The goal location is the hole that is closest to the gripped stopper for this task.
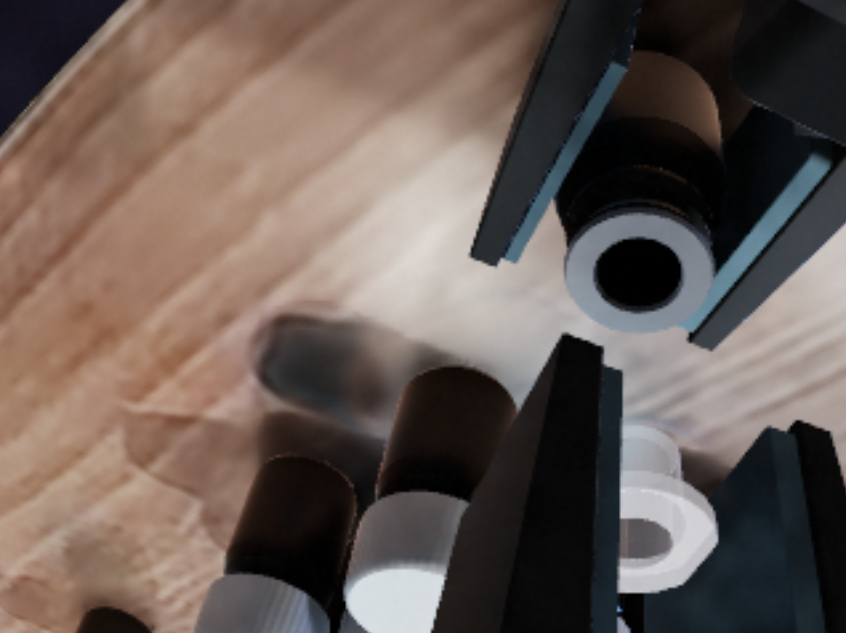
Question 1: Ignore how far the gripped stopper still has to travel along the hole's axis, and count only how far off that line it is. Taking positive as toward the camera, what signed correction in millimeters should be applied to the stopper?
+6.0 mm
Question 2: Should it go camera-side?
Yes.
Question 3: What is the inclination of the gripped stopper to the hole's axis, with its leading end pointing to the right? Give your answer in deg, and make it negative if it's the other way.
0
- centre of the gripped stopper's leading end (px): [634, 456]
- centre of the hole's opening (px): [639, 276]
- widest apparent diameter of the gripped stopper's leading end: 92 px
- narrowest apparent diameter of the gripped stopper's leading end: 64 px
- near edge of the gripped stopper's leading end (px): [634, 423]
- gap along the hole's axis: 25.8 mm
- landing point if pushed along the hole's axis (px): [636, 313]
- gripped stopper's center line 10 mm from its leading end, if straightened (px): [633, 526]
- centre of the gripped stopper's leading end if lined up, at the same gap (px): [636, 417]
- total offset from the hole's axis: 6.0 mm
